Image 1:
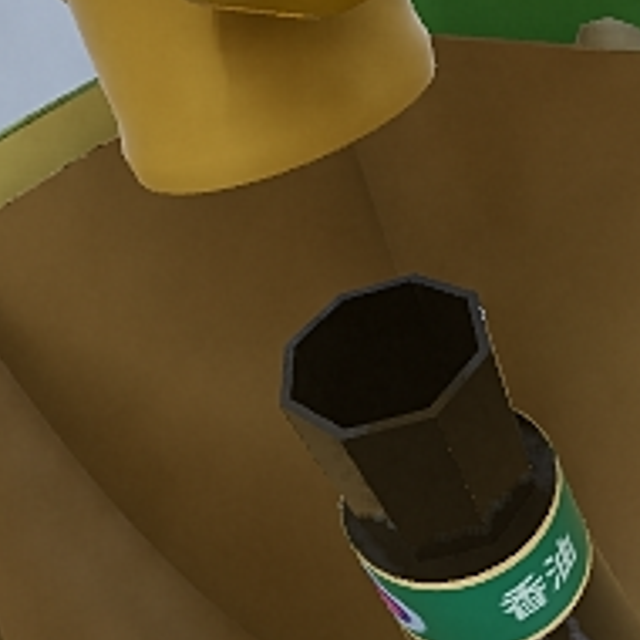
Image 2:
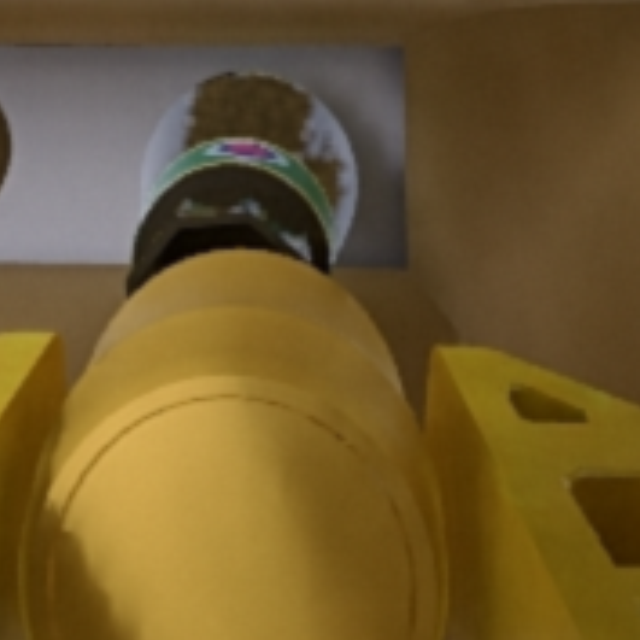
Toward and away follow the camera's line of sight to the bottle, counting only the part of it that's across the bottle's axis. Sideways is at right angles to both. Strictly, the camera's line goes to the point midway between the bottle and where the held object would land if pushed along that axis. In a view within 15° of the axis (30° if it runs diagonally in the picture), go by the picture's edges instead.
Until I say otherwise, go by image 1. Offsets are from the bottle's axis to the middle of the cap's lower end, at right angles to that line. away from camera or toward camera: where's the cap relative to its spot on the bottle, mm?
away from camera, 5 mm
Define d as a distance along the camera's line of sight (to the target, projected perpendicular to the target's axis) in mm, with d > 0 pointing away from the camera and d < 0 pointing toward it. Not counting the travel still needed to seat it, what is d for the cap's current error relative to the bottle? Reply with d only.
5
